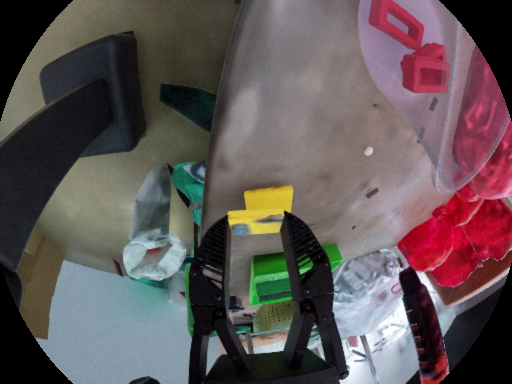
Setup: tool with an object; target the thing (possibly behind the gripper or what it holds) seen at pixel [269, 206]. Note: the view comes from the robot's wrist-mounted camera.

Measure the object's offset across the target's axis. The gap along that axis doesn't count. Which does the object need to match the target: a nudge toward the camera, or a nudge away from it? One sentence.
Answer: It needs a nudge away from the camera.

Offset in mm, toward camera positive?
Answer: 5.5 mm

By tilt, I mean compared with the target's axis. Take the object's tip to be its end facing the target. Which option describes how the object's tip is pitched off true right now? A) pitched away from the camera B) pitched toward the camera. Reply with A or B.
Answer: B

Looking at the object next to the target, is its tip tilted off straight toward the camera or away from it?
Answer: Its tip is tilted off toward the camera.

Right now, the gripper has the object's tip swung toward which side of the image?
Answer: Right

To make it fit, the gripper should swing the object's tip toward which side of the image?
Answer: Left
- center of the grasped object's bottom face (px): (255, 218)
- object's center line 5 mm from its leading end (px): (255, 224)
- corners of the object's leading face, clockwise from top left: (227, 210), (283, 207), (278, 225), (232, 228)
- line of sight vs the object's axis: 64°
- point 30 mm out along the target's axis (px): (277, 236)
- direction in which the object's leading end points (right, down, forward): [-0.06, -0.82, 0.57]
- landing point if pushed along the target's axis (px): (253, 205)
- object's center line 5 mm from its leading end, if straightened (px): (256, 224)
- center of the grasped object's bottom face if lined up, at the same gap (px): (272, 219)
